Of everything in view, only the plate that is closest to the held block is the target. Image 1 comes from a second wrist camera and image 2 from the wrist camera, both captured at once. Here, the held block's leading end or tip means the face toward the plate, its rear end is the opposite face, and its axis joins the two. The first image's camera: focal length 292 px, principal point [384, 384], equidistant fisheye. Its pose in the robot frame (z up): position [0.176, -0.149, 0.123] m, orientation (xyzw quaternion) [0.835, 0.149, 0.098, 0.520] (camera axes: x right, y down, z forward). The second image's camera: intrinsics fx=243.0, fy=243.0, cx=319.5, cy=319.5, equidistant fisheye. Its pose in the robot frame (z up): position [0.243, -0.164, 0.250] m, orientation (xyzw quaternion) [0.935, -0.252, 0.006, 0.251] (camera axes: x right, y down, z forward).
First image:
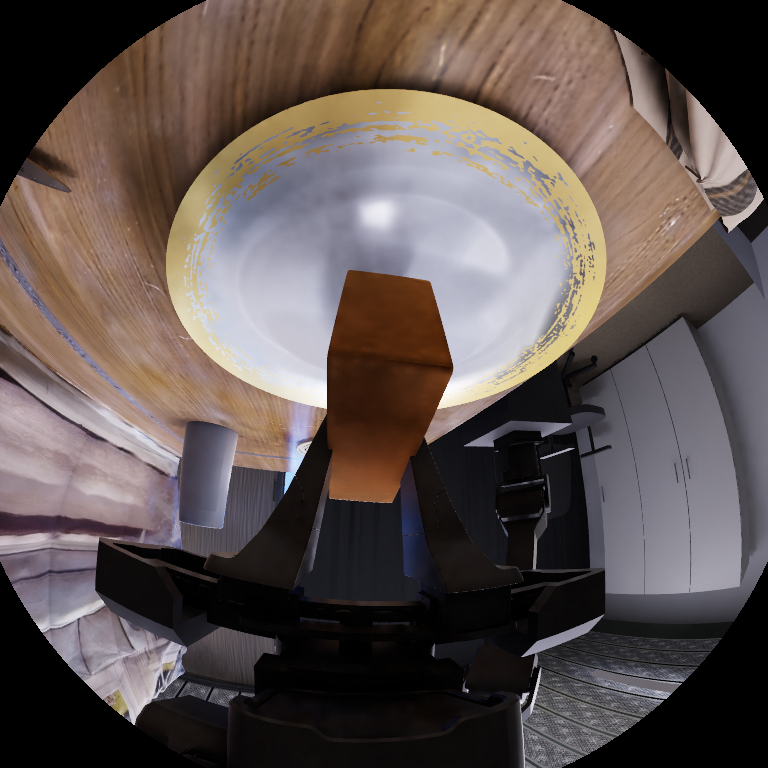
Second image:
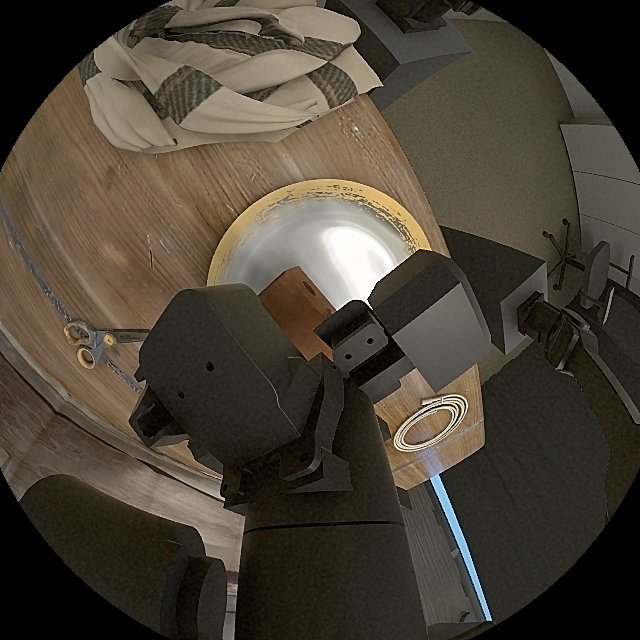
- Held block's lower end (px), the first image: [374, 363]
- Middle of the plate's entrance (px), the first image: [387, 335]
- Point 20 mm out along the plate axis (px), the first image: [388, 364]
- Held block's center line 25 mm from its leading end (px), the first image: [372, 401]
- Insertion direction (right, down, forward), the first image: [-0.01, -0.90, 0.44]
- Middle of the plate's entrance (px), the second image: [329, 307]
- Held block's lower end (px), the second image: [319, 317]
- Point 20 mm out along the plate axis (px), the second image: [333, 315]
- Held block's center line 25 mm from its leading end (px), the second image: [316, 325]
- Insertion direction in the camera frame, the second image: [-0.14, -0.47, 0.87]
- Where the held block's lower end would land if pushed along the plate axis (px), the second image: [316, 305]
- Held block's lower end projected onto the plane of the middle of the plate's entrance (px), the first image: [374, 322]
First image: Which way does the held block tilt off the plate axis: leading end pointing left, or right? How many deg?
1 deg right
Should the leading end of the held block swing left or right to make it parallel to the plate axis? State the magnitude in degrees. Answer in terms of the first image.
1 deg left
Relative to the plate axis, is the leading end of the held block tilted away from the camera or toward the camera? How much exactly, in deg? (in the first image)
18 deg away
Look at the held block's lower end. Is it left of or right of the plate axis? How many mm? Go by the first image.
7 mm left
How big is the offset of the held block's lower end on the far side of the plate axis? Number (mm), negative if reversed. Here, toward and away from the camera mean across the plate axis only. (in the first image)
-12
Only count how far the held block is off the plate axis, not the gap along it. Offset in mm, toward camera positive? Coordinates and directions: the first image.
12 mm
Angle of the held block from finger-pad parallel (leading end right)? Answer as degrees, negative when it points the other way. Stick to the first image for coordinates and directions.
0
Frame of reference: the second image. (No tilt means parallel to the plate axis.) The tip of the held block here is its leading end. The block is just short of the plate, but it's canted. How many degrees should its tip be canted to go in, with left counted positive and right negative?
+9°
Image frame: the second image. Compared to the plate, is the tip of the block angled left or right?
Right.
